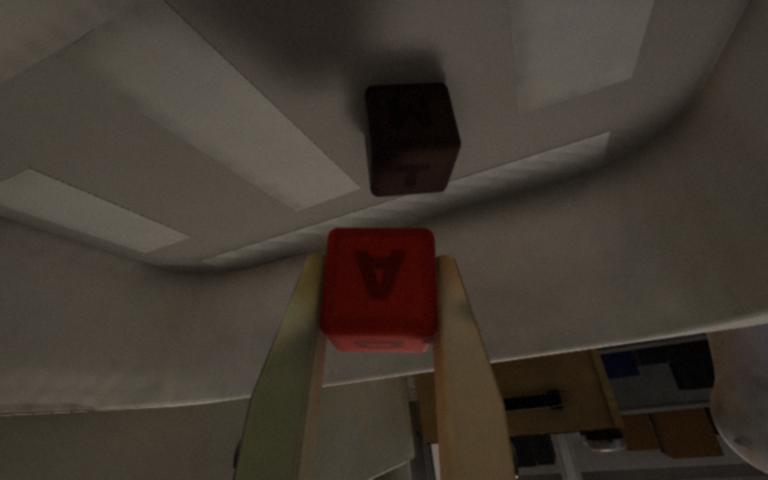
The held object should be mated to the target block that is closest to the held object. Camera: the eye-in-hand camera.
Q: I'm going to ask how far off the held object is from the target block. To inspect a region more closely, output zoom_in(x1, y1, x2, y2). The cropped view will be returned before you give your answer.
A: zoom_in(210, 130, 550, 470)
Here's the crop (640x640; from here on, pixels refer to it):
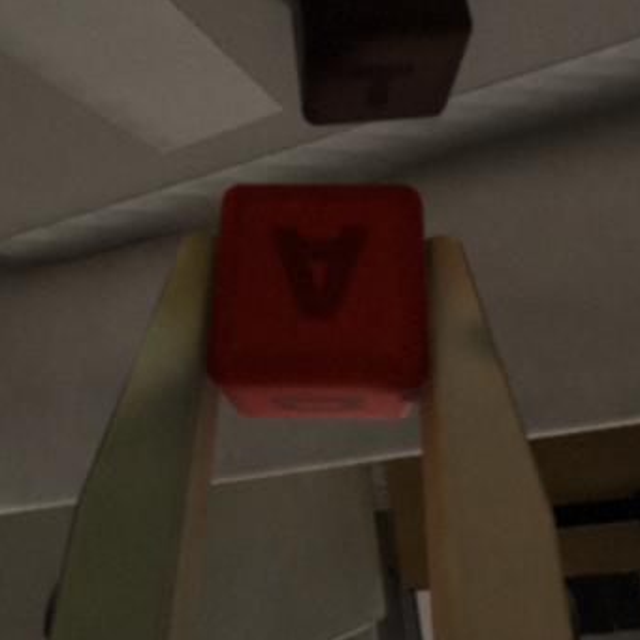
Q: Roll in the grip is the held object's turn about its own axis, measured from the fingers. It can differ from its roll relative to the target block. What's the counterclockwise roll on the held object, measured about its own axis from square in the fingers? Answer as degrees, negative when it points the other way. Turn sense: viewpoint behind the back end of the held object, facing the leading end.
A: 1
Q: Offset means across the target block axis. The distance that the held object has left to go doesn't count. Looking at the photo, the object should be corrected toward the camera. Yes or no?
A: No
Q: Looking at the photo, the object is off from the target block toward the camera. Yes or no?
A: Yes
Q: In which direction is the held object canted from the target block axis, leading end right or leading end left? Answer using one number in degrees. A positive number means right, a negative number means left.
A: 7
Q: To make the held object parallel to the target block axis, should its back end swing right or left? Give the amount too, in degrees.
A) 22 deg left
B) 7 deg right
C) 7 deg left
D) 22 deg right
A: B
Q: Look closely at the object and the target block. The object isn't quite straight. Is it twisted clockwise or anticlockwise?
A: anticlockwise
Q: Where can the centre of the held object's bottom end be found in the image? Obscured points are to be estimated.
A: (324, 219)
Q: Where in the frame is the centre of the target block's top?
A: (383, 85)
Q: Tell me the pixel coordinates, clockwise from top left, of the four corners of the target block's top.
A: (310, 43), (473, 32), (442, 120), (307, 130)
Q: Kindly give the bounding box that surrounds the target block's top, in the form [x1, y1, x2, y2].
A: [307, 32, 473, 130]
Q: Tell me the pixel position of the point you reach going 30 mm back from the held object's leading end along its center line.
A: (320, 378)
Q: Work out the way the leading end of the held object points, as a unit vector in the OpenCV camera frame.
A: [0.02, -0.90, 0.44]
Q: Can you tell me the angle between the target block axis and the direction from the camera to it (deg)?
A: 56 deg
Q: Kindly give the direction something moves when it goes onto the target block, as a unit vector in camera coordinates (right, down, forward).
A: [-0.11, -0.90, 0.41]
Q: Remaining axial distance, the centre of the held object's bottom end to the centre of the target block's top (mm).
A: 31.7 mm
